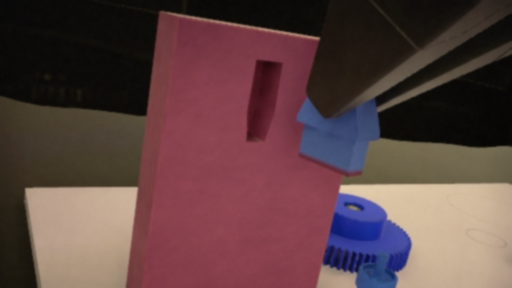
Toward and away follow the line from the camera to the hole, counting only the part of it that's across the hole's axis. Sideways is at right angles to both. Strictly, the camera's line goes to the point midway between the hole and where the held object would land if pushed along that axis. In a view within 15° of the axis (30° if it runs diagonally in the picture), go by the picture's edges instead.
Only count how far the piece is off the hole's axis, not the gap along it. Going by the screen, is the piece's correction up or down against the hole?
The correction is down on the screen.

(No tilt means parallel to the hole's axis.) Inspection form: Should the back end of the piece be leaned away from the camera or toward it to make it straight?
The back end should be leaned 14° toward the camera.

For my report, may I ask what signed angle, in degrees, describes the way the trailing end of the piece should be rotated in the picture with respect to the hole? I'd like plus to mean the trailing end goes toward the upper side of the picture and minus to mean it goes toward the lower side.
-6°

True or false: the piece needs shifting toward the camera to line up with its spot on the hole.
True

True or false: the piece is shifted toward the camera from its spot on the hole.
False

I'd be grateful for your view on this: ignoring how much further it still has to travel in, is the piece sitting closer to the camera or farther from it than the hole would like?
farther
